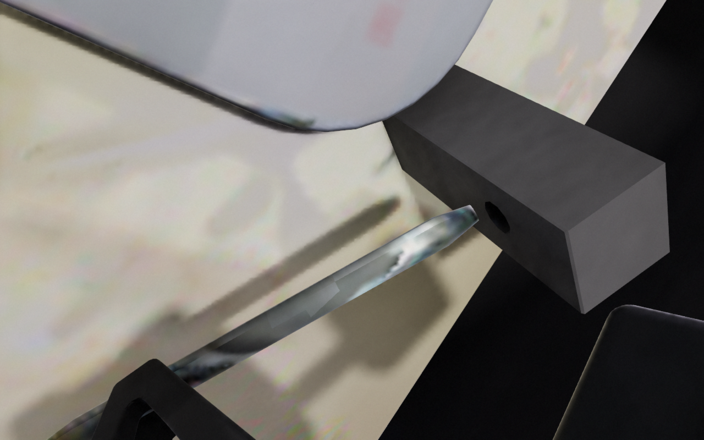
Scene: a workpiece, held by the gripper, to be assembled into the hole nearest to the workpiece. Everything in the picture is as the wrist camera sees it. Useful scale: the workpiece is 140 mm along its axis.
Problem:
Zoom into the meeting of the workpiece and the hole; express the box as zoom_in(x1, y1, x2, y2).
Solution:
zoom_in(390, 140, 540, 290)
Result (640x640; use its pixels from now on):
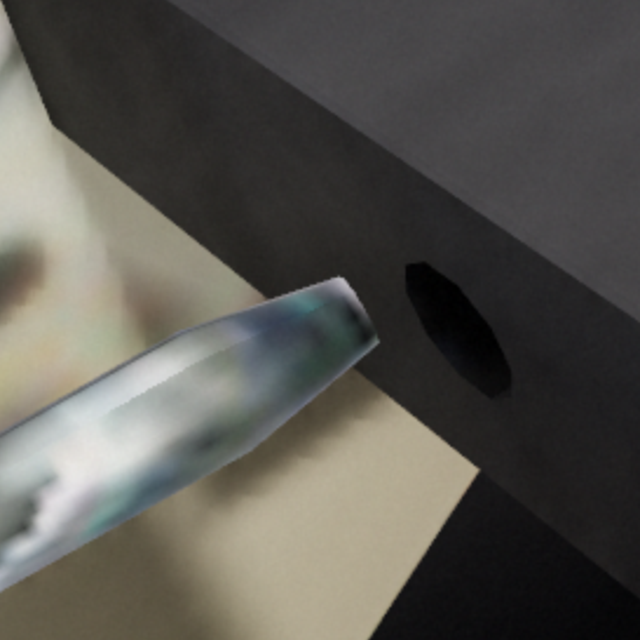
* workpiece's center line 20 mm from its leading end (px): [91, 459]
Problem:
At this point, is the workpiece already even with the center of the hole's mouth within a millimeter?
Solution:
no
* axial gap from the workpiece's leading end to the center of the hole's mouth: 5 mm
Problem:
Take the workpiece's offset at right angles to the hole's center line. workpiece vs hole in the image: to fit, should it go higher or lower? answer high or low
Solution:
low
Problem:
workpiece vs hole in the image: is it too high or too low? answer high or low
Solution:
high
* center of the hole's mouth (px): [457, 330]
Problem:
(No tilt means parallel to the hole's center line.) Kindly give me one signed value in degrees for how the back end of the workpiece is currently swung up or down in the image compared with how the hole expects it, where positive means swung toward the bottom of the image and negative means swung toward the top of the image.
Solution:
-5°
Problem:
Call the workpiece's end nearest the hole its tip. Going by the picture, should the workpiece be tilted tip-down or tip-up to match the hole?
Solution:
tip-up
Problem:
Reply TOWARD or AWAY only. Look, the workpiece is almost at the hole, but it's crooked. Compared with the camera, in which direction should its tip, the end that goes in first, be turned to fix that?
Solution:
AWAY
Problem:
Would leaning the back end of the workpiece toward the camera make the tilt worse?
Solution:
No
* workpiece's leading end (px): [358, 309]
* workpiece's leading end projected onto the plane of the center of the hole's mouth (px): [418, 268]
